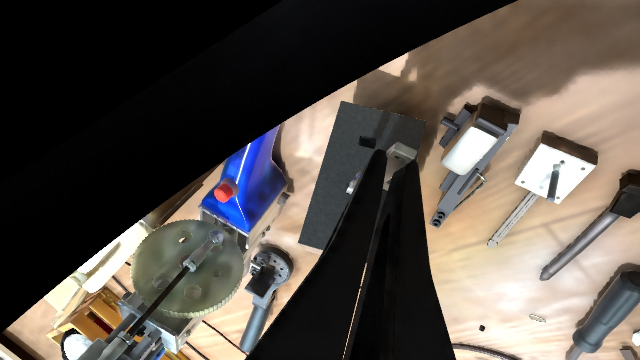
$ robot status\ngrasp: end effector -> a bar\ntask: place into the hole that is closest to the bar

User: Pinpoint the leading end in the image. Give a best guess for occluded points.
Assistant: (351,192)

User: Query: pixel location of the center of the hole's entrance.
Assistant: (354,189)

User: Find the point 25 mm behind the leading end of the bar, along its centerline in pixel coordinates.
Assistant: (356,187)

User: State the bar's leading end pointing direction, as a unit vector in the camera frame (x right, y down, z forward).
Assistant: [-0.03, 0.11, 0.99]

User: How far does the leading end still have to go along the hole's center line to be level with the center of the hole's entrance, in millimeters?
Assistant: Can't tell exactly from nearly end-on: roughly 1 to 26 mm. A side view would settle it.

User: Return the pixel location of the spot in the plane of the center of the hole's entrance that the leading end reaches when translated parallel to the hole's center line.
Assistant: (351,197)

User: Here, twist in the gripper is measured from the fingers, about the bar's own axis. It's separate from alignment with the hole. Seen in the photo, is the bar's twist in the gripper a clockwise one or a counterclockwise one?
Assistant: It's a clockwise twist.

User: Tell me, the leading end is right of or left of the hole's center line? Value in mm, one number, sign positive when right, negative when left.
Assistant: -2

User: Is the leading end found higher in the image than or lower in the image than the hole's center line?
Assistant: lower

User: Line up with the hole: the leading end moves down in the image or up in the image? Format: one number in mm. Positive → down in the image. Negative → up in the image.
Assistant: -4

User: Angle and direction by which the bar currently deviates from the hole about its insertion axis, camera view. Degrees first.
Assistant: 9.0° clockwise

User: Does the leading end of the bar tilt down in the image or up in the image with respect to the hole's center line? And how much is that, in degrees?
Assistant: 8.4° up

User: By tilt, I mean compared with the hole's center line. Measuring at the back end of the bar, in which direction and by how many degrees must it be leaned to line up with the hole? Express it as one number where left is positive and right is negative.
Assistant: +5.9°

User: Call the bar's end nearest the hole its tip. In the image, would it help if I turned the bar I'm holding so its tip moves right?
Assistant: Yes
